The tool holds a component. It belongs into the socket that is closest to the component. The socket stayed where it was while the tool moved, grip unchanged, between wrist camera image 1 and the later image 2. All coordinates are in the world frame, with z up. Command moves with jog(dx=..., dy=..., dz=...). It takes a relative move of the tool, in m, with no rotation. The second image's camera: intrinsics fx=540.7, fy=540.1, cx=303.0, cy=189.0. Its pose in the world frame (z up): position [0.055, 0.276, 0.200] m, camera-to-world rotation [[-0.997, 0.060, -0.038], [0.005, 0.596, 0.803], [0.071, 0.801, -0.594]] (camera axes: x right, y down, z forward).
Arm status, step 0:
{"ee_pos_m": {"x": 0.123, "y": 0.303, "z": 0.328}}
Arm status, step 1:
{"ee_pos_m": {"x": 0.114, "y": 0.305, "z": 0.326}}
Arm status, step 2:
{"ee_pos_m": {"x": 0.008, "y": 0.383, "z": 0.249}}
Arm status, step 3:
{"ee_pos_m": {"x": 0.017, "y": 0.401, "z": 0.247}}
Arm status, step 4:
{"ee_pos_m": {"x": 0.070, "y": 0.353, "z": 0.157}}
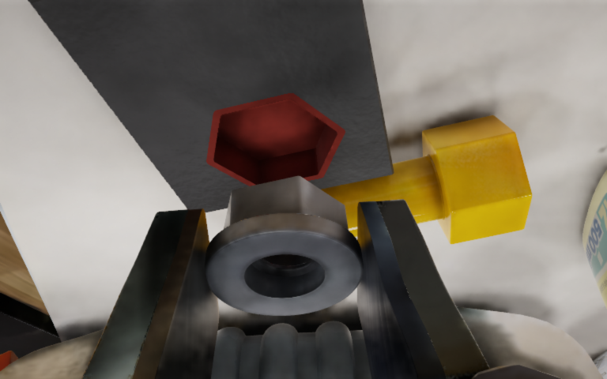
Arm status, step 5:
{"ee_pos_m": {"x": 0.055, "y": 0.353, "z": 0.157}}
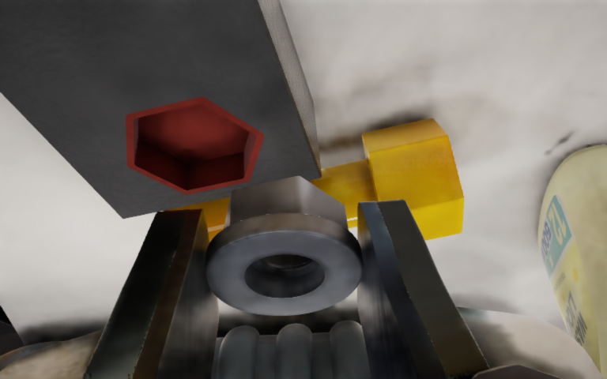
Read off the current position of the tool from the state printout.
{"x": 0.055, "y": 0.353, "z": 0.157}
